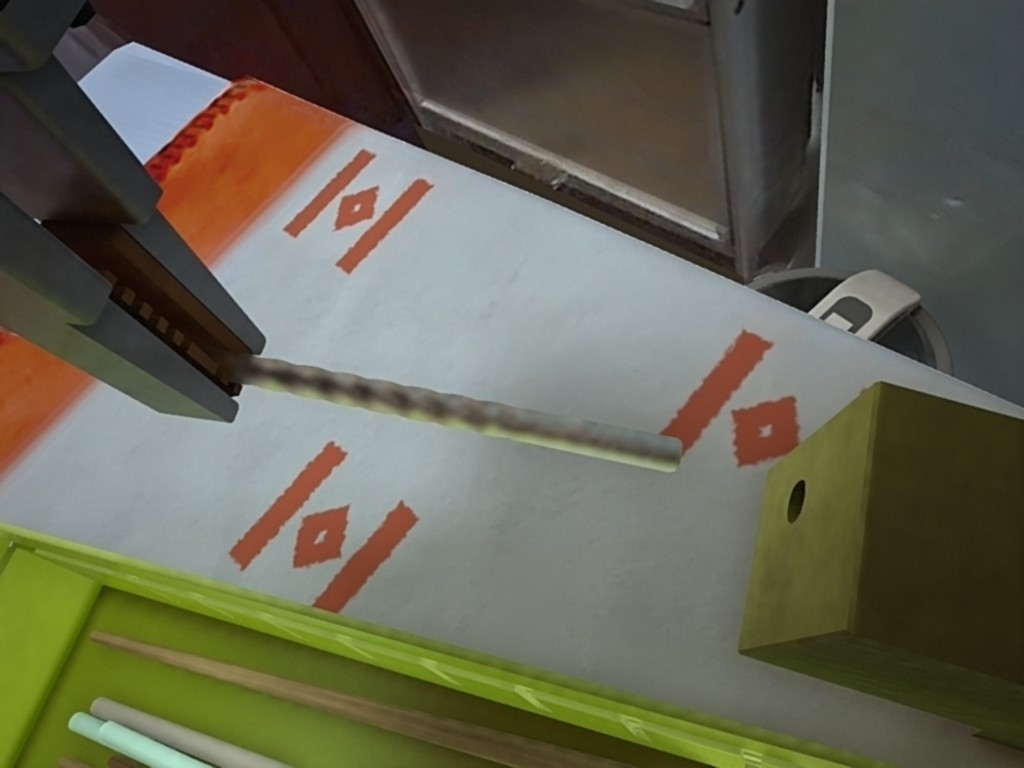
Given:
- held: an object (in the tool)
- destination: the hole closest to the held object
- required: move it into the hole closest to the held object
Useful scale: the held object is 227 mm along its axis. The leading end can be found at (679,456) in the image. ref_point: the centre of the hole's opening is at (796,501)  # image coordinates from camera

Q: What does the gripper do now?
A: Swing the object's rear end 5° up in the image and 2° towards the camera, pivoting on its leading end. Move the object 2 mm down in the image and 2 mm away from the camera. Then guide it straight in.

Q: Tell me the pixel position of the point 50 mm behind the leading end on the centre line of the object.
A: (390,397)

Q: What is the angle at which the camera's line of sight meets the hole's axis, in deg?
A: 73°

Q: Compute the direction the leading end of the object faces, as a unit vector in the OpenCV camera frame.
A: [0.97, 0.19, -0.12]

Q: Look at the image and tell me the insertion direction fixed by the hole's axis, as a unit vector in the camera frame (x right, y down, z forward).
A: [0.96, 0.27, -0.09]

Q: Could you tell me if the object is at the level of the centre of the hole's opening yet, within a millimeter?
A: no

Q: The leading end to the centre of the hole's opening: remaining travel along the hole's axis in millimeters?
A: 20 mm

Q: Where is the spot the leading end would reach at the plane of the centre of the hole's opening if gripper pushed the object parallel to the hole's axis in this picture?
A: (801,491)
